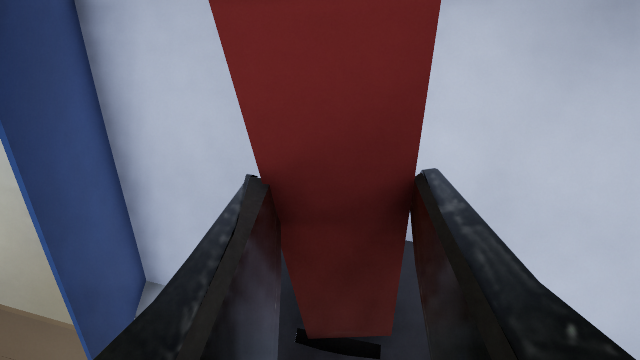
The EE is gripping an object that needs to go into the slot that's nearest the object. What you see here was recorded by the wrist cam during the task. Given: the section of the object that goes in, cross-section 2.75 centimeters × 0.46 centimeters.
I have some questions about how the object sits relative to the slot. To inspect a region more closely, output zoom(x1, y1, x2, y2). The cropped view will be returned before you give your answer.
zoom(230, 10, 580, 360)
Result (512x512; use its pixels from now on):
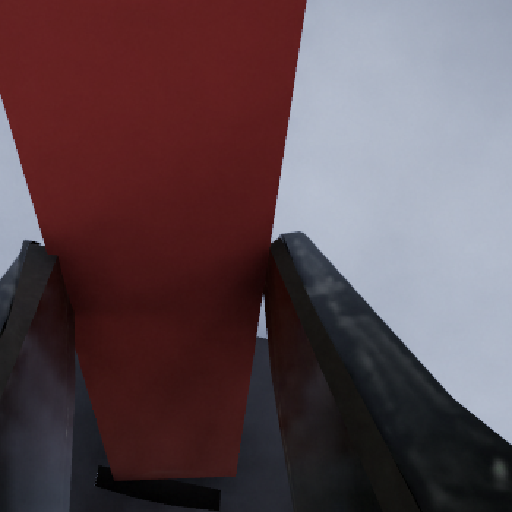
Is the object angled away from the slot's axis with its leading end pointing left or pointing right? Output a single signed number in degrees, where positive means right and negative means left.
8
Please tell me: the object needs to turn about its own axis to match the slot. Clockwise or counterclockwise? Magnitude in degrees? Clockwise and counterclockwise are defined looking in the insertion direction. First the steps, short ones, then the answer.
Across its leading end, its midline runs from (114, 472) to (235, 467)
Matched to the slot, that would run from (114, 463) to (235, 477)
So it's rolled about 9° counterclockwise
=> Clockwise, 9°
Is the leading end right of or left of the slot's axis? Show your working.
Leading end at (174, 470), slot at (158, 489)
Gap along the axis ≈ 8.5 mm
Pushed straight in, it lands at (168, 490)
Its miss has a component of 9.8 px right
Scale that way ≈ 4.32 px/mm
Offset = 9.8 / 4.32 = 2.3 mm
=> Right
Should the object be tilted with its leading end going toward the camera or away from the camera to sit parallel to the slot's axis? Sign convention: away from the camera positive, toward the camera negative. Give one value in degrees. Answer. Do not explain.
-17
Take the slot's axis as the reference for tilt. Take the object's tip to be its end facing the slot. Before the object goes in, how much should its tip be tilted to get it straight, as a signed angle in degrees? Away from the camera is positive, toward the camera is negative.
-17°
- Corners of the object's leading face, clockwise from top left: (114, 464), (234, 459), (235, 476), (114, 481)
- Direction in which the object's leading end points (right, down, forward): [0.08, 0.59, 0.80]
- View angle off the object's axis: 19°
